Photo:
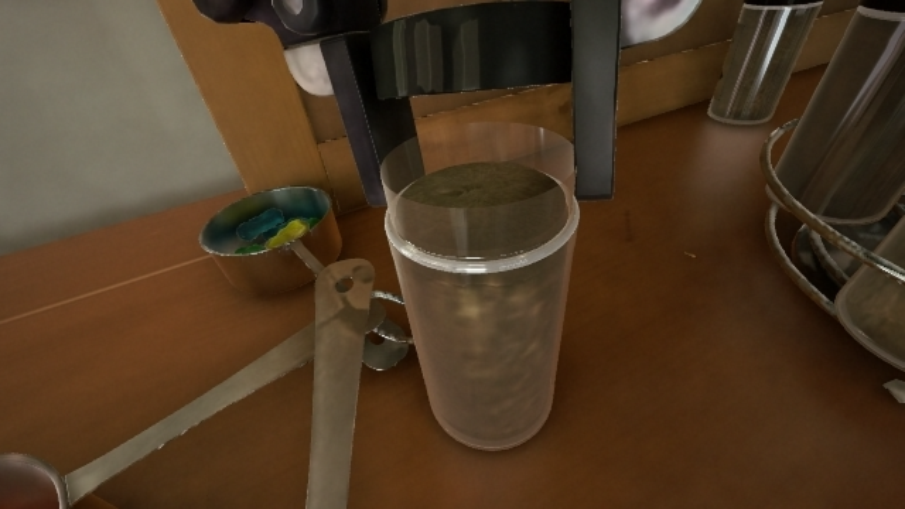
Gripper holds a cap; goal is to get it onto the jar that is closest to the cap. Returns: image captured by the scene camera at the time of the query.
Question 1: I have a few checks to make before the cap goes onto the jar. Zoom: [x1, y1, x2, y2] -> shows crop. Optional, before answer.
[280, 0, 640, 360]
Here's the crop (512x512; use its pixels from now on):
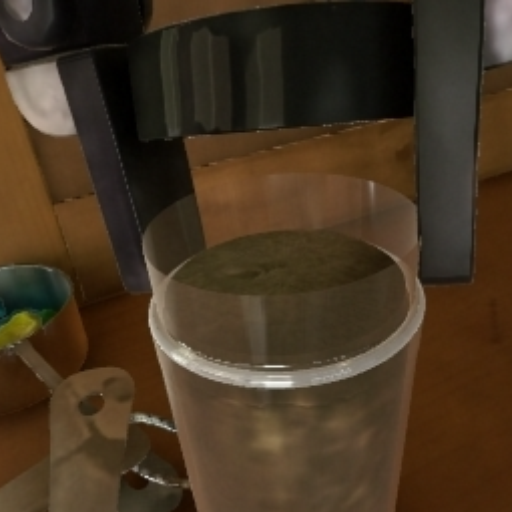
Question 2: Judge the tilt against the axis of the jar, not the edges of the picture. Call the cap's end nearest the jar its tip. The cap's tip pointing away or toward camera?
toward
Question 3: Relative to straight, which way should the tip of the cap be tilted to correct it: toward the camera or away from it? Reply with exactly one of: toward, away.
away
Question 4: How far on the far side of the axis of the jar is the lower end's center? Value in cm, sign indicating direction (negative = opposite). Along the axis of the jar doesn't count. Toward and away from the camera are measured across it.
+1.57
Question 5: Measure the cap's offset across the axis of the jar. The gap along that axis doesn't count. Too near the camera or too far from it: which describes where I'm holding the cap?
Too far from it.
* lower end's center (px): x=281, y=128
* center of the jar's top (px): x=282, y=281
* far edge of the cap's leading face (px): x=280, y=128
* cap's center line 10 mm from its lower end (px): x=278, y=55
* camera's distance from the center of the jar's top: 8.2 cm
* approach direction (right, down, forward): [0.10, 0.78, 0.62]
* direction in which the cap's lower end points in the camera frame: [0.08, 0.91, 0.40]
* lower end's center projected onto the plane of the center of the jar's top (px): x=286, y=236
